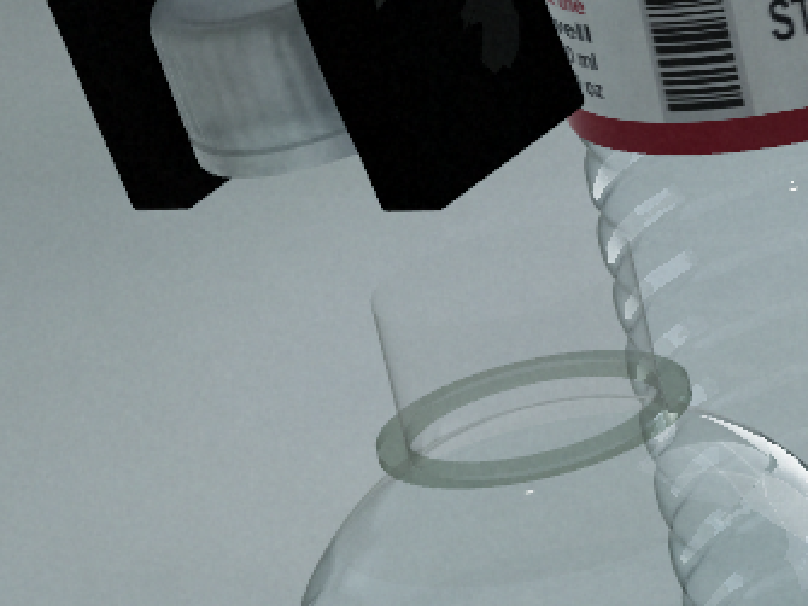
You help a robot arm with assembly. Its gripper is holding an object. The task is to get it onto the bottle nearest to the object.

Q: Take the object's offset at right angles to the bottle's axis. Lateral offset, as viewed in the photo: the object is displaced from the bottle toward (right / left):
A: Left

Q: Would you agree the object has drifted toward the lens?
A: Yes

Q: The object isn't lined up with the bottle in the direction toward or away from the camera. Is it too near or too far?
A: Too near

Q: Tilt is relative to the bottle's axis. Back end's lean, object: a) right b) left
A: b

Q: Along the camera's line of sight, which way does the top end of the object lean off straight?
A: Toward the camera

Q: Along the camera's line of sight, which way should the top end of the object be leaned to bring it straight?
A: Away from the camera

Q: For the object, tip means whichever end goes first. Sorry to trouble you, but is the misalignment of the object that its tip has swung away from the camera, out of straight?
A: Yes
